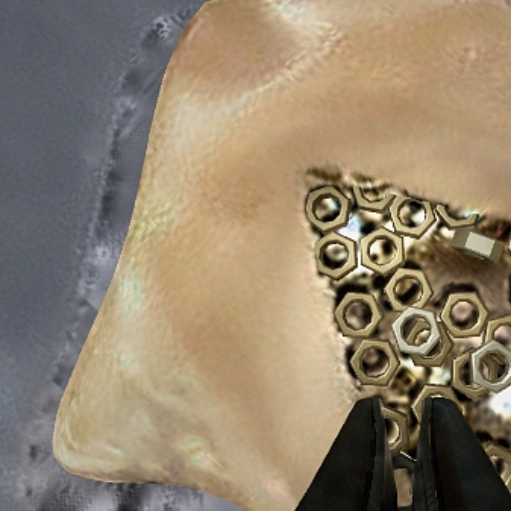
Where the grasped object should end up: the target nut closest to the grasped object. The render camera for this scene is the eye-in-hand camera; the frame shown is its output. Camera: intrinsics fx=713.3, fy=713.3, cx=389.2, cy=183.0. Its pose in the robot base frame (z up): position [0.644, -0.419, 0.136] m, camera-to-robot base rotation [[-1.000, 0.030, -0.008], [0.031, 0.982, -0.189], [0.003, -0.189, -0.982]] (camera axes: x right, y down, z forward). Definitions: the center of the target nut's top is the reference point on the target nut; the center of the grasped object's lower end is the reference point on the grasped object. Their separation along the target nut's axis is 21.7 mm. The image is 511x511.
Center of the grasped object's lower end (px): [401, 485]
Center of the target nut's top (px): [437, 409]
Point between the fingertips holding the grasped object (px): [399, 439]
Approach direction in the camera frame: [0.00, 0.19, 0.98]
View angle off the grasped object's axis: 5 degrees
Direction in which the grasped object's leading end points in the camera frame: [0.02, 0.32, 0.95]
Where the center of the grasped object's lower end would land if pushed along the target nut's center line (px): [398, 456]
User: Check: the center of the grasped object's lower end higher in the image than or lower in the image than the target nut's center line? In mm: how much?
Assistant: 8 mm lower
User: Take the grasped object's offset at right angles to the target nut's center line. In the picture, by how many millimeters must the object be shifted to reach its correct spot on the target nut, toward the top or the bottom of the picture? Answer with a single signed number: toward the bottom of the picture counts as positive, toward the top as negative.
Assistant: -8 mm
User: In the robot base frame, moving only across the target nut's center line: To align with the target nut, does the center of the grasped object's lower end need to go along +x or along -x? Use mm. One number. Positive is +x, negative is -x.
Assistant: -7
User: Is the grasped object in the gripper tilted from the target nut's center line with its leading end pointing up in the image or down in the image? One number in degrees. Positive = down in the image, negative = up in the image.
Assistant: +8
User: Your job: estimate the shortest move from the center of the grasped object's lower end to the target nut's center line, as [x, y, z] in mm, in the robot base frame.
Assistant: [-6.9, -7.6, 0.0]
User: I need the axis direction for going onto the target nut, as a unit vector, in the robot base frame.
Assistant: [0.00, 0.00, -1.00]
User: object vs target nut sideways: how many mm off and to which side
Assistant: 7 mm, left
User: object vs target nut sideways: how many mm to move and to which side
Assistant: 7 mm, right
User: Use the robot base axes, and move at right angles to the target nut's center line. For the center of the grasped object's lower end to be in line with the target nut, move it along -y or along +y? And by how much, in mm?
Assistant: 8 mm -y
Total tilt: 8 degrees
